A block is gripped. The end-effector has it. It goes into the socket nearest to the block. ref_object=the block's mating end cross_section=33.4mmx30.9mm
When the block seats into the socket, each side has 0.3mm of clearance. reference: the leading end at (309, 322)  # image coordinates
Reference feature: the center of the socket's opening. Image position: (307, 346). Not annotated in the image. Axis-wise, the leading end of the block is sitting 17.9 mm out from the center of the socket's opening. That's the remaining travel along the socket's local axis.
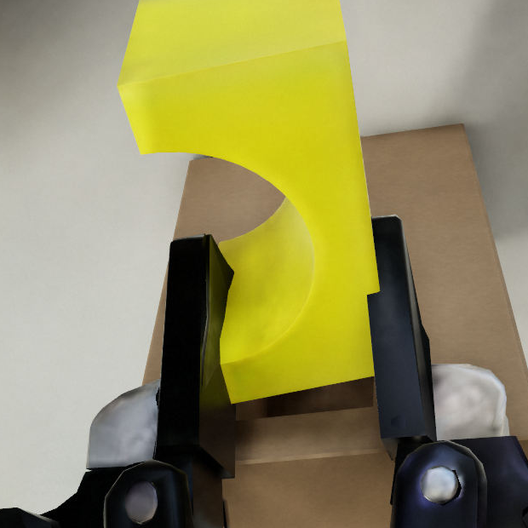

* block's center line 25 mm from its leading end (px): (286, 218)
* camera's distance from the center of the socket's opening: 15.9 cm
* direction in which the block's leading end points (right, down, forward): [0.15, 0.78, 0.61]
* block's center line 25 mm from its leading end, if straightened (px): (283, 226)
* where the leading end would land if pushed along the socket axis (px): (324, 377)
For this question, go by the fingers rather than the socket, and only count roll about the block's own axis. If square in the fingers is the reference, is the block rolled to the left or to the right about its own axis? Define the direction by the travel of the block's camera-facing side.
right
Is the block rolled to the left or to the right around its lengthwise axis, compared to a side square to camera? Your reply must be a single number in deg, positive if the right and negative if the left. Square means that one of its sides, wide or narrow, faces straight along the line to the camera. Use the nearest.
-4.1
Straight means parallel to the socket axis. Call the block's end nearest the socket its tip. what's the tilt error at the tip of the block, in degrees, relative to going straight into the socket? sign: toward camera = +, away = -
+4.5°
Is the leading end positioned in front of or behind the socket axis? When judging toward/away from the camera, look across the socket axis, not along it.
in front
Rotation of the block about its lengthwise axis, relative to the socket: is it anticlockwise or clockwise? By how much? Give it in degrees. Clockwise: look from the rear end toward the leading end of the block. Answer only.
6.0 degrees anticlockwise
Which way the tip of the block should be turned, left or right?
It should be turned to the right.
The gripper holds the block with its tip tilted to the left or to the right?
The tip is tilted to the left.
